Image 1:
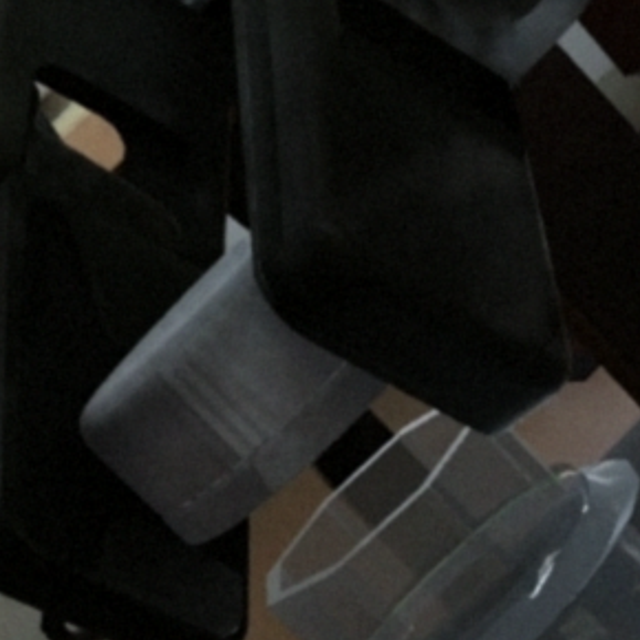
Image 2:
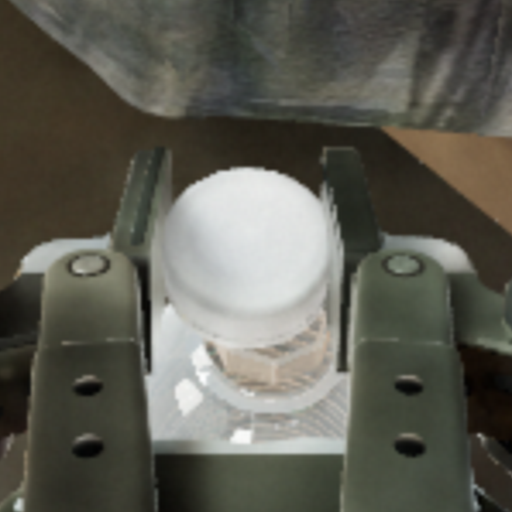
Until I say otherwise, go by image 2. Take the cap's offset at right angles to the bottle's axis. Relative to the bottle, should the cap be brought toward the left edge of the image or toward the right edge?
It should be brought toward the right edge.
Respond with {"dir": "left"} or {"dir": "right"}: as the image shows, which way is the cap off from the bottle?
{"dir": "left"}
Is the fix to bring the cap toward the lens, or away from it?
Toward the lens, 2 mm.
